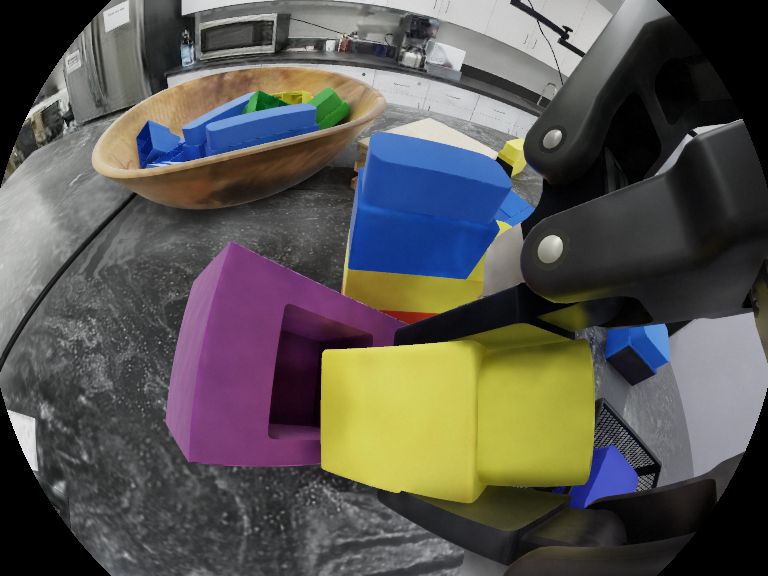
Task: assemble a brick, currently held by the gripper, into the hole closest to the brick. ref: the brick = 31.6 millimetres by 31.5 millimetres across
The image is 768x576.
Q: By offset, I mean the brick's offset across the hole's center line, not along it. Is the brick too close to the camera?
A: No.
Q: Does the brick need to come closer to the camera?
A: Yes.
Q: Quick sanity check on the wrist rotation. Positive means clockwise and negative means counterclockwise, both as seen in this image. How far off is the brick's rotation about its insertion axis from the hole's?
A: -7°
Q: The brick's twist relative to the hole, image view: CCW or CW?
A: CCW
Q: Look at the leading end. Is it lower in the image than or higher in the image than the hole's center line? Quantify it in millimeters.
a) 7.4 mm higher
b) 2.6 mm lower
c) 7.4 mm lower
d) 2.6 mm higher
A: c
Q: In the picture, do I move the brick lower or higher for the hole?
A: Move it higher in the picture.
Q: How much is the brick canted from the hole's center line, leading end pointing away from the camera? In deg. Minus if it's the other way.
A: -3
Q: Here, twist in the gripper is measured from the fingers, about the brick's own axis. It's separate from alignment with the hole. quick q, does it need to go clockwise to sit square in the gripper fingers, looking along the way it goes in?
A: yes
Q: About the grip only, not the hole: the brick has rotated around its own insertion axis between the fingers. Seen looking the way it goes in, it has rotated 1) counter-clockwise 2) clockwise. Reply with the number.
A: 1
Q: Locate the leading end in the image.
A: [362, 407]
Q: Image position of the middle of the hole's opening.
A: [328, 379]
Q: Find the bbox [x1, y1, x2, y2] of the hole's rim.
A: [267, 301, 373, 438]
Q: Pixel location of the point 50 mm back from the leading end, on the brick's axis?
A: [550, 411]
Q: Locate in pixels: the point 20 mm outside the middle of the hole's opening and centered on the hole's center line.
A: [384, 380]
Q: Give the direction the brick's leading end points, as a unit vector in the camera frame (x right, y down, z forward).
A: [-0.81, 0.18, 0.56]
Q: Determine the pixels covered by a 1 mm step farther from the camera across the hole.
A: 2.8
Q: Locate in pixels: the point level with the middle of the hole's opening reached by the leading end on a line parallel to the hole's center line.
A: [350, 406]
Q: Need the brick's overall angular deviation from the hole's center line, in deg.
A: 3 degrees
